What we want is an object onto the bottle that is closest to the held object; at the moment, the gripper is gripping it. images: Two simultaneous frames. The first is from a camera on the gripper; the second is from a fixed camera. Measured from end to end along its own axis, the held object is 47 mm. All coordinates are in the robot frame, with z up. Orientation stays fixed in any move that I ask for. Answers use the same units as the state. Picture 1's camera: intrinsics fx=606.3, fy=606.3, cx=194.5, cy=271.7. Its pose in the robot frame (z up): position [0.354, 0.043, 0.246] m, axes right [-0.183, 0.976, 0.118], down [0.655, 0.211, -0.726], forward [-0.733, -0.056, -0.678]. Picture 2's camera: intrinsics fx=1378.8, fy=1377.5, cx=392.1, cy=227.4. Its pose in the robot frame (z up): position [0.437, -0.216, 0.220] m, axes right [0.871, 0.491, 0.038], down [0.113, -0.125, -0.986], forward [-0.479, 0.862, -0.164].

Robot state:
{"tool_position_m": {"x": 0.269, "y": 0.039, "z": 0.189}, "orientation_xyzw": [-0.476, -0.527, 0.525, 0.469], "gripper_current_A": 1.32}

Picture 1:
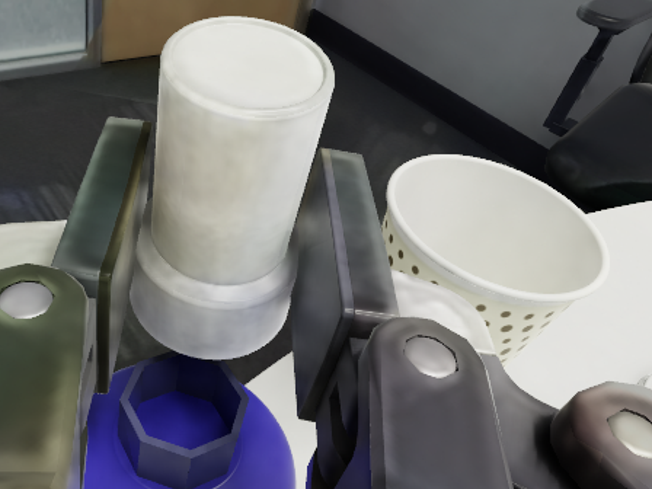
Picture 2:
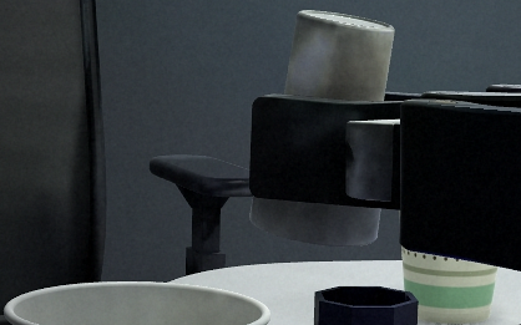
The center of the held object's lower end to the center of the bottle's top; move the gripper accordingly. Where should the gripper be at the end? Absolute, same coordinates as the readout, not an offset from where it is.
{"x": 0.283, "y": 0.039, "z": 0.176}
